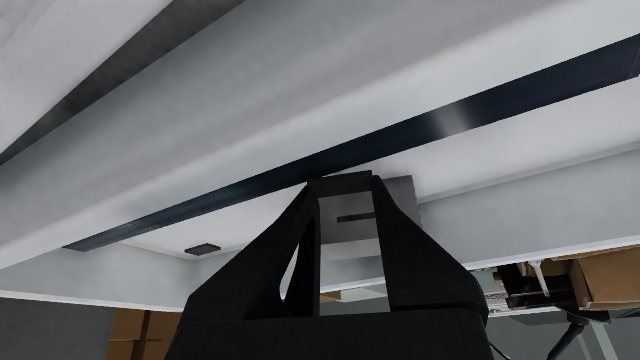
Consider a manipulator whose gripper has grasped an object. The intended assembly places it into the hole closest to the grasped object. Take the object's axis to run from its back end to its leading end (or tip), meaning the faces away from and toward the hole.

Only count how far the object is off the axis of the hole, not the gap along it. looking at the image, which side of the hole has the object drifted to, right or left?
left
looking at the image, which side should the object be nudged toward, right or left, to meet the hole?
right
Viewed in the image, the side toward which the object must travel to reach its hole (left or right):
Right
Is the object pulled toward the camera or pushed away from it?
pushed
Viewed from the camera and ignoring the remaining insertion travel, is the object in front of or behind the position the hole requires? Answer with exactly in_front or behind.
behind
